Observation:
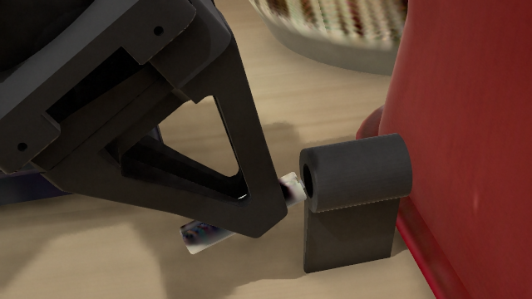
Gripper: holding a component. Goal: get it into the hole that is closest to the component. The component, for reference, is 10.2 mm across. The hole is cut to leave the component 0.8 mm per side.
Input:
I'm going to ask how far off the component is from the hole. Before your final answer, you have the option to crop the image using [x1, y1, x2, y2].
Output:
[230, 130, 330, 230]
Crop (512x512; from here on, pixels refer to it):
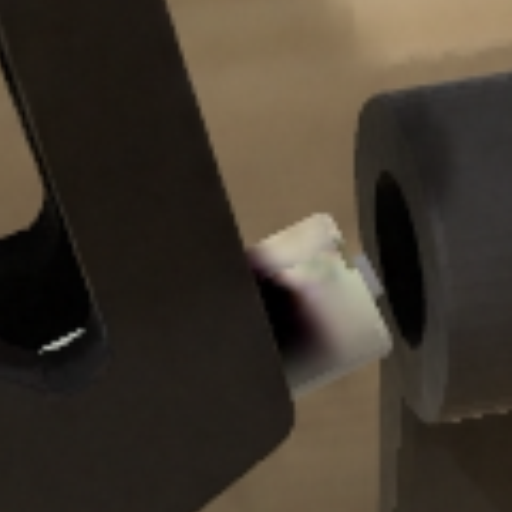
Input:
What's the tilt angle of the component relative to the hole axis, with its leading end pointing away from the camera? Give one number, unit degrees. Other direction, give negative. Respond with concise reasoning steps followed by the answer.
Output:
If it were straight, the component would be seen about 77° from end-on
It's seen about 88° from end-on
Its back end leans 88 - 77 = 11° away from the camera, so its leading end points towards the camera
=> -11
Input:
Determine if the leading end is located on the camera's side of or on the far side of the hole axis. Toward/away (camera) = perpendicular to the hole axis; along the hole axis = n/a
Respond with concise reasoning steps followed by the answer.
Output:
Leading end at [374, 272], hole at [399, 259]
Gap along the axis ≈ 2.4 mm
Pushed straight in, it lands at [409, 266]
Its miss has a component of 8.8 px towards the camera
Scale that way ≈ 3.43 px/mm
Offset = 8.8 / 3.43 = 2.6 mm
=> camera's side
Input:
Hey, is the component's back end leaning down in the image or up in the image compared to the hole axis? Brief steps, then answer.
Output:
Leading end at [374, 272]
10 mm back along its center line: [237, 340]
If it were straight, that would be at [226, 298]
The difference has a component of 42.6 px down in the image
At about 15.35 px/mm, that's 42.6 / 15.35 = 2.8 mm
Its back end leans asin(2.8 / 10) = 16° that way, so its leading end points up in the image
=> down
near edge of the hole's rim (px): [420, 256]
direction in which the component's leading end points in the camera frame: [0.90, -0.44, 0.01]
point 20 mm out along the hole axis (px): [105, 311]
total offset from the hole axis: 2.6 mm
